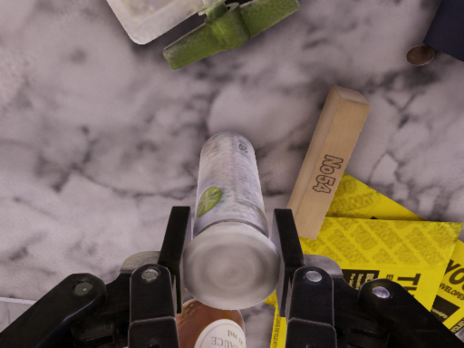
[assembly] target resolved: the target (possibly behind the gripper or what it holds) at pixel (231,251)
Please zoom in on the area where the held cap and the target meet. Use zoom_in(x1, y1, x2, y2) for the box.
zoom_in(170, 190, 310, 330)
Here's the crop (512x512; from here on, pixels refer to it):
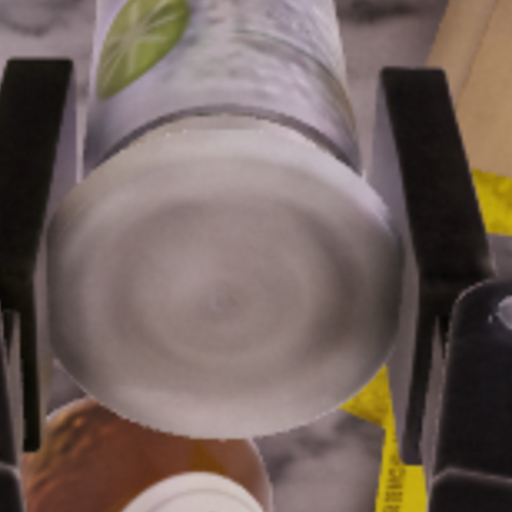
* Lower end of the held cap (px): [222, 231]
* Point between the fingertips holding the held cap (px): [222, 132]
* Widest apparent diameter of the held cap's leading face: 276 px
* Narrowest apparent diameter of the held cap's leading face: 223 px
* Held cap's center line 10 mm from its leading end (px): [222, 296]
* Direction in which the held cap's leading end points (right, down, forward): [0.00, -0.45, 0.89]
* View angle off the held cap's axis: 37 degrees
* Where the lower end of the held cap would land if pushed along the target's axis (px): [221, 214]
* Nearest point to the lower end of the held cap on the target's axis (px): [224, 243]
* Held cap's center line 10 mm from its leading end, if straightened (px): [224, 298]
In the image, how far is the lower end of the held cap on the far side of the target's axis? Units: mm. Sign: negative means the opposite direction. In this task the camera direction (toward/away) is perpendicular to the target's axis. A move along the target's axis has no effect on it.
-1.5
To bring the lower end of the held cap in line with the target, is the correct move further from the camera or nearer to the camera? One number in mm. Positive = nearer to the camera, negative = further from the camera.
-1.5
